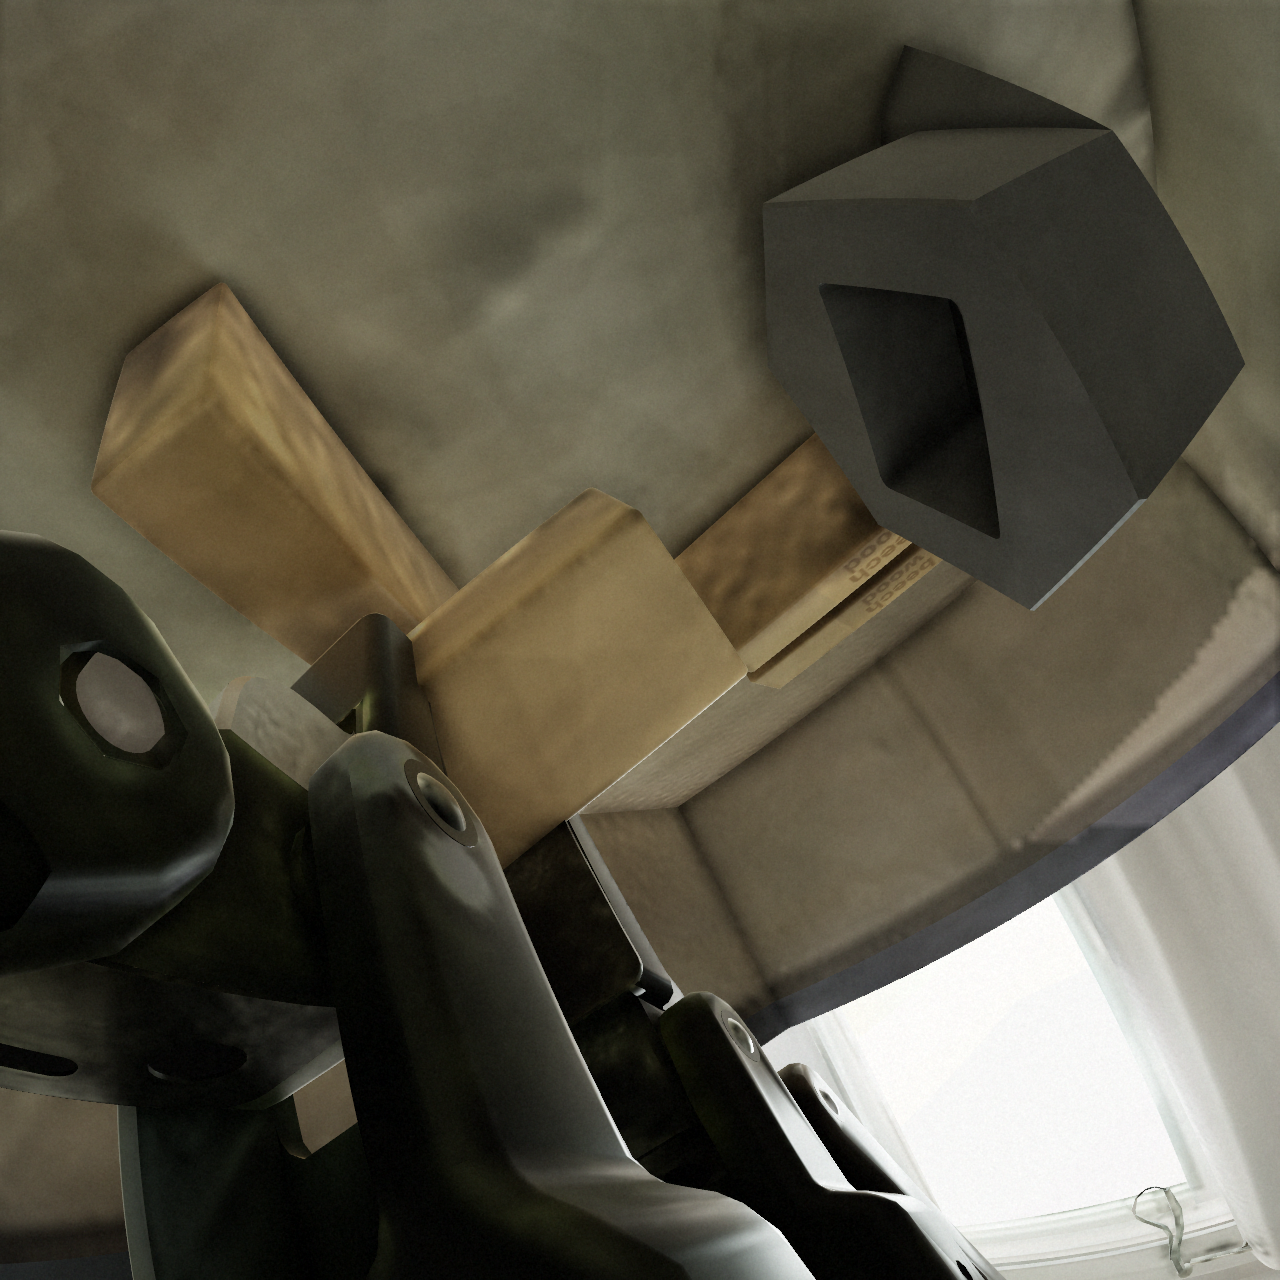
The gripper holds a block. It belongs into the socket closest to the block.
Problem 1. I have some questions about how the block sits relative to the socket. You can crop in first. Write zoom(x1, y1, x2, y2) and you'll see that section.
zoom(280, 130, 1060, 910)
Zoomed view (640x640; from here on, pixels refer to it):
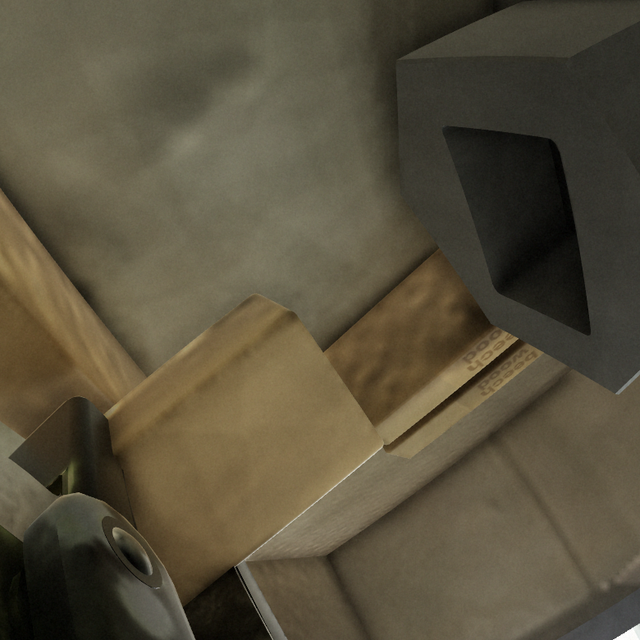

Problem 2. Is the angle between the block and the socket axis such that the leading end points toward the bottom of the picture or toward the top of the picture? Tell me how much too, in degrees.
2° up

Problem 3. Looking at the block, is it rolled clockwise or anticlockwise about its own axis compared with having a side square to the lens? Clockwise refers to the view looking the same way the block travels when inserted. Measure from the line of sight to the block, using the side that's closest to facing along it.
Clockwise

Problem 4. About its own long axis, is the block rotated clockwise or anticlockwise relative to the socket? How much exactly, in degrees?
8° anticlockwise

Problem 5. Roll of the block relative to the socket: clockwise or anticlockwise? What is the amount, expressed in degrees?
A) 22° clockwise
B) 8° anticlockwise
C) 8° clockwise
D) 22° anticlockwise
B

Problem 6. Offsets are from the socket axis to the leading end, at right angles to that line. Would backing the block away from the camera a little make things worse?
Yes

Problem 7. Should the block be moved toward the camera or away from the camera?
toward the camera

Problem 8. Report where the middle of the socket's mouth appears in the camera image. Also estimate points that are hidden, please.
[520, 230]

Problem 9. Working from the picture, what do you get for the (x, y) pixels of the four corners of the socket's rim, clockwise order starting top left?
[438, 123], [556, 140], [591, 338], [494, 291]

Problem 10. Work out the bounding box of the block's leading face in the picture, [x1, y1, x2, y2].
[253, 288, 388, 446]

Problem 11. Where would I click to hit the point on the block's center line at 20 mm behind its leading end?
[211, 460]

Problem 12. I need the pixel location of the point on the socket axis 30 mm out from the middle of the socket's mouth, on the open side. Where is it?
[357, 360]

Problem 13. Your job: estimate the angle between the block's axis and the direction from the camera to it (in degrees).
81

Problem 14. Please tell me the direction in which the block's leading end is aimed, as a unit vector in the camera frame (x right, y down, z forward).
[0.76, -0.65, 0.06]

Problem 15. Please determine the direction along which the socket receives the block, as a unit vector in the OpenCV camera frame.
[0.78, -0.62, 0.06]

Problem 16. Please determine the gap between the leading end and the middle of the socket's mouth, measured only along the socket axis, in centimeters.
3.2

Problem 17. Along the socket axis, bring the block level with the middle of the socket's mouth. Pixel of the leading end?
[483, 240]

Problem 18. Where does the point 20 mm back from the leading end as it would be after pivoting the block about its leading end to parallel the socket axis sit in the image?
[208, 456]
